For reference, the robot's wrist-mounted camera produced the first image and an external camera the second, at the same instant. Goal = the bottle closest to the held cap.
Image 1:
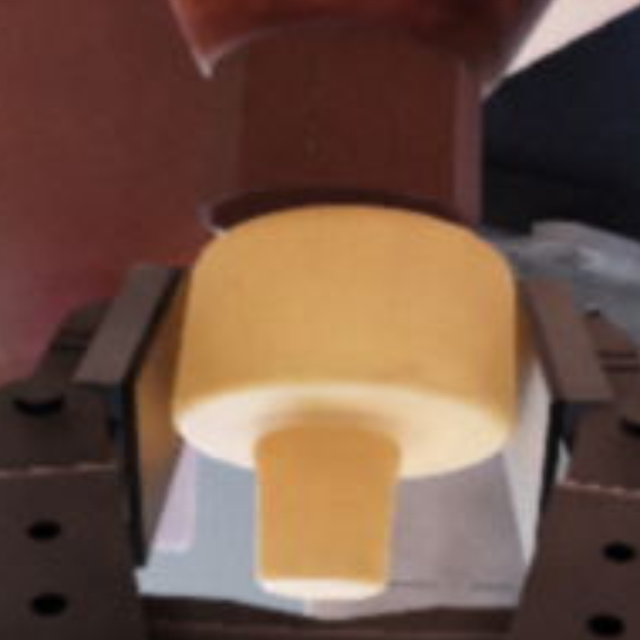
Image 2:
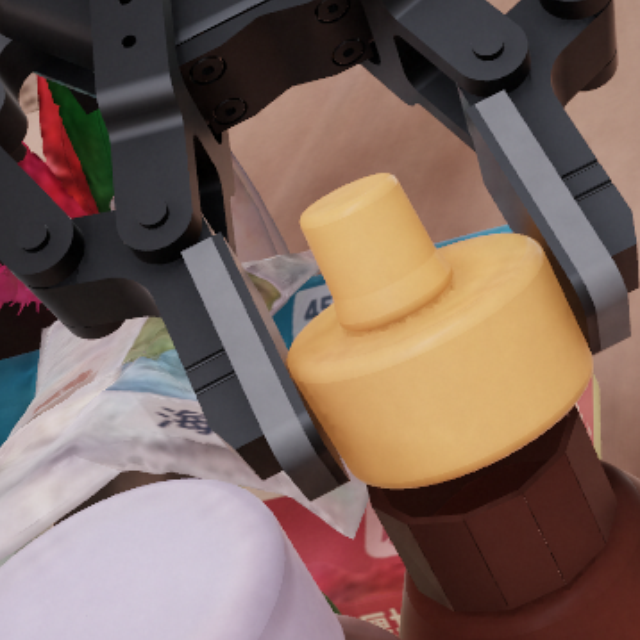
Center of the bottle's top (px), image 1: (337, 225)
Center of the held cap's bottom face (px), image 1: (353, 275)
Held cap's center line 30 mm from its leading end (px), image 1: (346, 509)
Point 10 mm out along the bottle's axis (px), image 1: (334, 304)
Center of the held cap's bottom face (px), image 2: (472, 415)
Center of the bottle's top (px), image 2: (468, 442)
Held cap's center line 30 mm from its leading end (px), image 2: (387, 240)
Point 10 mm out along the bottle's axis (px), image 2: (444, 392)
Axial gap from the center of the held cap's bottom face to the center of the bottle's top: 0.006 m
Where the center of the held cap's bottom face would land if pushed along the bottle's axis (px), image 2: (486, 444)
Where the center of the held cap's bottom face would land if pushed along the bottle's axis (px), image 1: (355, 231)
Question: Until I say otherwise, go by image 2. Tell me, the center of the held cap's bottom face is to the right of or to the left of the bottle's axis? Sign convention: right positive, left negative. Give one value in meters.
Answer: 0.002
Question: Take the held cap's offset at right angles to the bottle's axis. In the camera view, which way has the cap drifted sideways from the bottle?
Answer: To the right
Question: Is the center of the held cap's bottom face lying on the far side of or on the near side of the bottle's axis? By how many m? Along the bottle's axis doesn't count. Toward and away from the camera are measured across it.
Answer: Near side, 0.003 m
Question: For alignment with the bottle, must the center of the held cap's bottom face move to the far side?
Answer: Yes
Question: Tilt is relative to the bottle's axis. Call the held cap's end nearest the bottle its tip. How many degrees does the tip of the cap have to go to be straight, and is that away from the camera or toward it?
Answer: 12°, away from the camera
